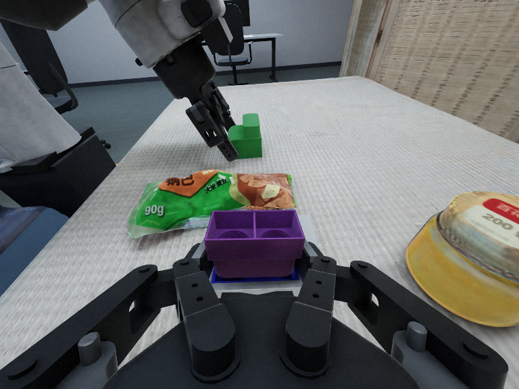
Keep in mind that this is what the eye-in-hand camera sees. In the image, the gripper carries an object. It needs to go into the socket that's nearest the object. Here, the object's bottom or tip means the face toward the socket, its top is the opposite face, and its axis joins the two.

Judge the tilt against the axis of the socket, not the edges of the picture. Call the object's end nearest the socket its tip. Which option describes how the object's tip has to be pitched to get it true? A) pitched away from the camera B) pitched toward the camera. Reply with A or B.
A
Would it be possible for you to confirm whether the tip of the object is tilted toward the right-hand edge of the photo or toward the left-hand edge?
It is tilted toward the left-hand edge.
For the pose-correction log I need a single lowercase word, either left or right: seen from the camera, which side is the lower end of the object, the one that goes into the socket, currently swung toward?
left
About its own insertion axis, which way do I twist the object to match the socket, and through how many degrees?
Clockwise, through 2 degrees.
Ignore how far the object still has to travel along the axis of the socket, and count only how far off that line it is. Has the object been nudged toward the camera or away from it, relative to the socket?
Toward it
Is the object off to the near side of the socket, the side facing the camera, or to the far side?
near
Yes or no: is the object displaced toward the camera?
Yes
